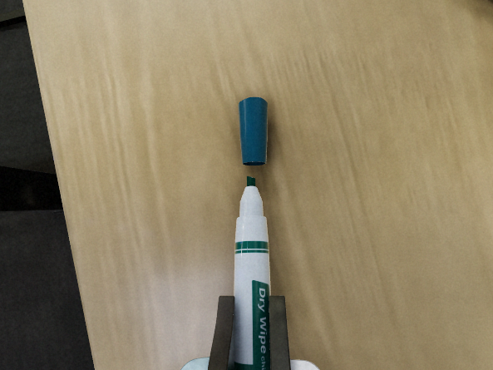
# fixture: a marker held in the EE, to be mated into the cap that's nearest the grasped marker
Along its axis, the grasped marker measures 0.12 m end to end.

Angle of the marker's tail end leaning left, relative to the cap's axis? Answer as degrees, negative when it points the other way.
1
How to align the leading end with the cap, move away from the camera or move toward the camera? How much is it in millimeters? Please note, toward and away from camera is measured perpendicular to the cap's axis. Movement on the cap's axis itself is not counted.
Hard to tell from this view: somewhere between 1 mm away and 16 mm away. I'd look again from closer, or from another side.
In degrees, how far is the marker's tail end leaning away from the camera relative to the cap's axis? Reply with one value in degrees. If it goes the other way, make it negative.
-15
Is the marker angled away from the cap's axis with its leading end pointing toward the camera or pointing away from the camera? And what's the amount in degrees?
Away, 15°
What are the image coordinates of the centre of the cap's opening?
[254, 163]
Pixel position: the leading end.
[250, 175]
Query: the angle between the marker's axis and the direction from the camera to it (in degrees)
68°
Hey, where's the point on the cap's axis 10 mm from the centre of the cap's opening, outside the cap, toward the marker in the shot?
[254, 181]
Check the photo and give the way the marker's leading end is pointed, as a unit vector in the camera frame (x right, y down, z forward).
[-0.01, -0.95, 0.30]
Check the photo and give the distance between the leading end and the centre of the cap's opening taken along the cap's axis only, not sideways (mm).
7 mm
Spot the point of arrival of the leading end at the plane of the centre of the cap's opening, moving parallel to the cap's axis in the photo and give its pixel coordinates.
[249, 162]
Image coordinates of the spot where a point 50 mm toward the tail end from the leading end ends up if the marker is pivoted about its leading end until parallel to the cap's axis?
[252, 266]
